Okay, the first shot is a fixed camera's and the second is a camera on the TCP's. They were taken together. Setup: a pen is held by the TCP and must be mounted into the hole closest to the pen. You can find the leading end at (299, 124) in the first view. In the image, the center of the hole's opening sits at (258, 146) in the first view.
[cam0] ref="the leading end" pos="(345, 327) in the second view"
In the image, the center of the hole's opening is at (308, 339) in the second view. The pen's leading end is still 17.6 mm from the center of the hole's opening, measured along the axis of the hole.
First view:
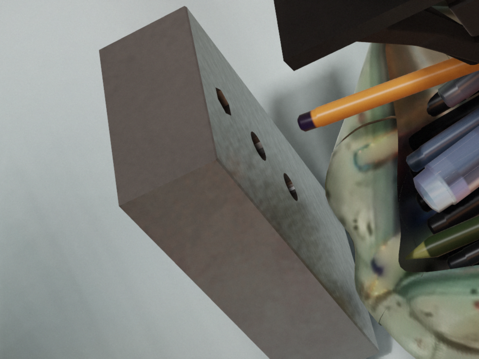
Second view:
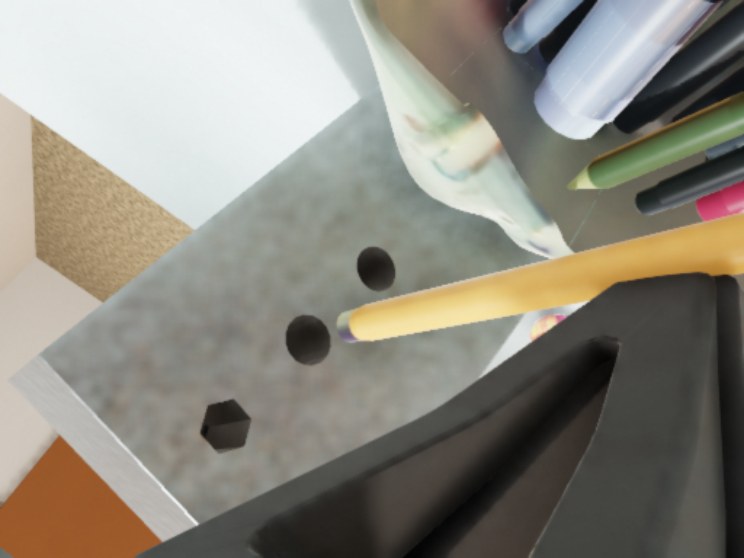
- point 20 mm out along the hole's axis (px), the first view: (306, 123)
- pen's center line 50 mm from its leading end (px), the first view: (428, 77)
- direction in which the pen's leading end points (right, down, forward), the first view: [-0.90, 0.32, 0.28]
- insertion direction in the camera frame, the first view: [-0.88, 0.41, 0.24]
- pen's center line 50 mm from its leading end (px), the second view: (532, 287)
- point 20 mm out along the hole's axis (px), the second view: (354, 323)
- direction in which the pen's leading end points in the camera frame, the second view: [-0.63, 0.18, 0.76]
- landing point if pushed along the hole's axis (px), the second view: (305, 341)
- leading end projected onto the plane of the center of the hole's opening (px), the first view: (257, 144)
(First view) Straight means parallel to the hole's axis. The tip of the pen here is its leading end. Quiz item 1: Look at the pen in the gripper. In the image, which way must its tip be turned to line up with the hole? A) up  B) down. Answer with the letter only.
B
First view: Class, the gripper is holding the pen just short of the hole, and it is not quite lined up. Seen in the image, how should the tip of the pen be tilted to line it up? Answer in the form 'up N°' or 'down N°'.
down 5°
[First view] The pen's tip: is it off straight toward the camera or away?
Away, by 3°.
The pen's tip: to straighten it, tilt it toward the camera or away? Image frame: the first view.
Toward, by 3°.
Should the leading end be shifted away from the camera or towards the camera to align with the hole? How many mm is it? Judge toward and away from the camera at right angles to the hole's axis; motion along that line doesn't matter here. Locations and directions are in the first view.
away, 0.4 mm
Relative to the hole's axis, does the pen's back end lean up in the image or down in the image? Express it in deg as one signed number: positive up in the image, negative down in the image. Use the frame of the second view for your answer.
-4
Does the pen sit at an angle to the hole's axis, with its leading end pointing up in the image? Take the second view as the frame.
yes
